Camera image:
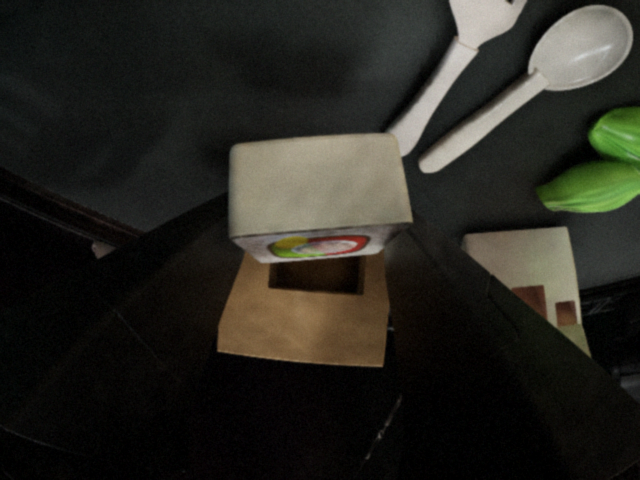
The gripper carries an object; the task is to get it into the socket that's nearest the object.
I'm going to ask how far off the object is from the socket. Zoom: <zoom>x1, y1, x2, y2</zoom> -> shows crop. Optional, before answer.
<zoom>210, 140, 400, 330</zoom>
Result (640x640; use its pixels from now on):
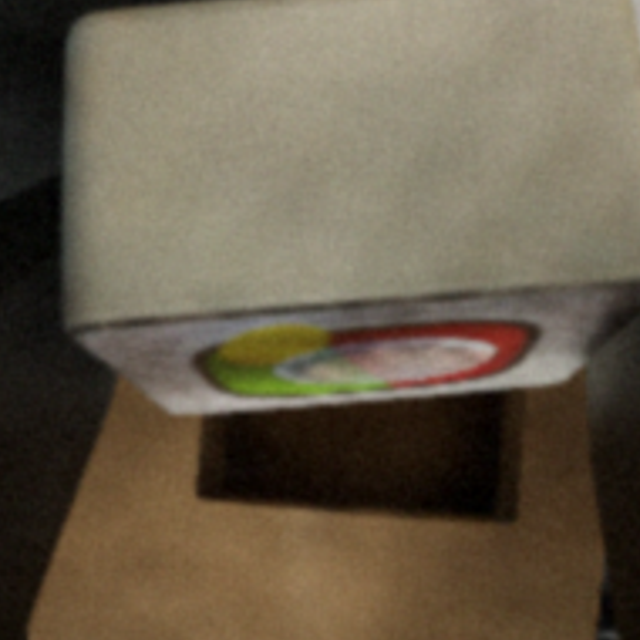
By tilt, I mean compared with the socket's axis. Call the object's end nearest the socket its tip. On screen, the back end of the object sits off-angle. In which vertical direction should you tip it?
Down
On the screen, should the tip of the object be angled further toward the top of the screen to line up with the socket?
Yes
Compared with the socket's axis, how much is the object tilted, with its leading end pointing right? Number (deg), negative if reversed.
0
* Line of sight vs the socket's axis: 3°
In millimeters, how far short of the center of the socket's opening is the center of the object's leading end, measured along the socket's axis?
Hard to tell from nearly end-on: probably 22 to 35 mm. A look from the side would help.
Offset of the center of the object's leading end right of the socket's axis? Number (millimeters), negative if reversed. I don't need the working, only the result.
-0.2
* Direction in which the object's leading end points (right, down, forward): [-0.01, 0.21, 0.98]
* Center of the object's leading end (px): [358, 288]
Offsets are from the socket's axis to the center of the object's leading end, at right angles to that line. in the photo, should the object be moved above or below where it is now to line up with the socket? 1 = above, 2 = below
2
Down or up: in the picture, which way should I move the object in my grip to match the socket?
down
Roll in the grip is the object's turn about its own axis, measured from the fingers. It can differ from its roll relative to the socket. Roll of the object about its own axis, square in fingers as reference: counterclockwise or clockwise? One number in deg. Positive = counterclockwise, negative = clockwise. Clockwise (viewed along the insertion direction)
10
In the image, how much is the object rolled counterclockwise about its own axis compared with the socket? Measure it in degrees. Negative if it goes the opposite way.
9
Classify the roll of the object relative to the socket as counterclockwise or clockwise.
Counterclockwise
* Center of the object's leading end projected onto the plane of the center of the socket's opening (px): [361, 328]
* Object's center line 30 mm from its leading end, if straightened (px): [351, 206]
